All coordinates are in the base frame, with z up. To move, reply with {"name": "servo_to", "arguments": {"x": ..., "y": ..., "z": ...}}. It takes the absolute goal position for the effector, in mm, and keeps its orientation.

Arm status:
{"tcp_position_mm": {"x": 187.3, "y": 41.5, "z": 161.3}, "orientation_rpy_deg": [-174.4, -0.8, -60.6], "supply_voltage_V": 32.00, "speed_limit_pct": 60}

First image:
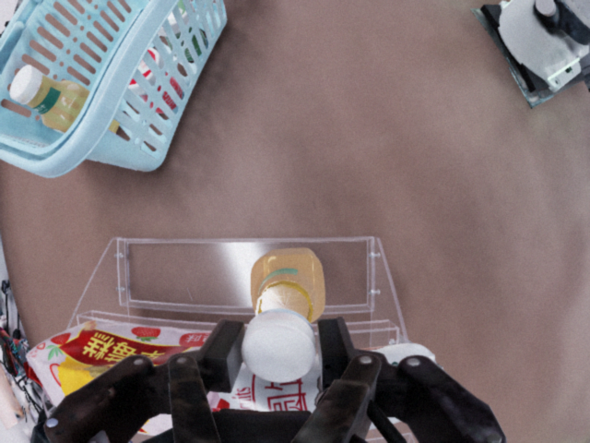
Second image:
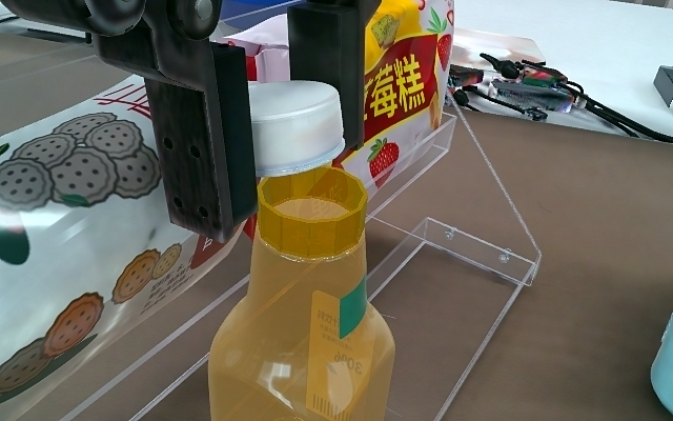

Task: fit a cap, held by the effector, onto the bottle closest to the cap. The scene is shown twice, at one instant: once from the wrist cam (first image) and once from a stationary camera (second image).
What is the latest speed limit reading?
60%
